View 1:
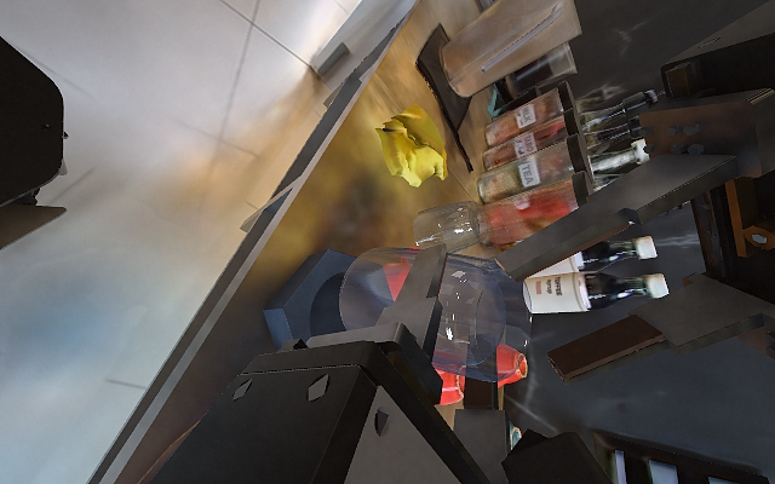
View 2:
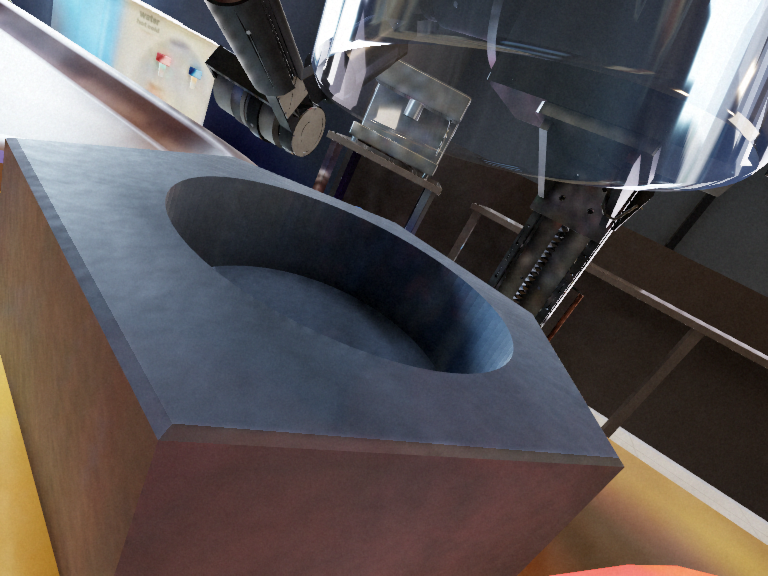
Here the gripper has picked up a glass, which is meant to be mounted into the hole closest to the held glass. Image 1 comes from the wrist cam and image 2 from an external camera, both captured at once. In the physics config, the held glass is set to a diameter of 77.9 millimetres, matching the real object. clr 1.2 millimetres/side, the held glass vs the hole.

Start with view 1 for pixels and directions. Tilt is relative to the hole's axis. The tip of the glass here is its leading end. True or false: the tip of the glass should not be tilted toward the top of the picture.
True

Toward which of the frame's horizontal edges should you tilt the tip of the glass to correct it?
Toward the bottom edge

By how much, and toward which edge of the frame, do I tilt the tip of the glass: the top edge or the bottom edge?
11° toward the bottom edge

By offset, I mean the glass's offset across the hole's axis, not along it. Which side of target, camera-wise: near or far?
Far.

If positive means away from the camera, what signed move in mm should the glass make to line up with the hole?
-4.0 mm

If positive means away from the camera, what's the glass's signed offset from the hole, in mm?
+4.0 mm

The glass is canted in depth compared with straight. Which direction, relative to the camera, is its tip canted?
Away from the camera

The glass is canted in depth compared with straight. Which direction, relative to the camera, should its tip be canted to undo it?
Toward the camera

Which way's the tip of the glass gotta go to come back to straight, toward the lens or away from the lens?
Toward

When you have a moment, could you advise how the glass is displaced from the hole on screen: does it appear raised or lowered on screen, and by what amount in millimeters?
Raised, 15.7 mm

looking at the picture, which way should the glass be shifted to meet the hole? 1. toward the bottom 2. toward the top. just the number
1
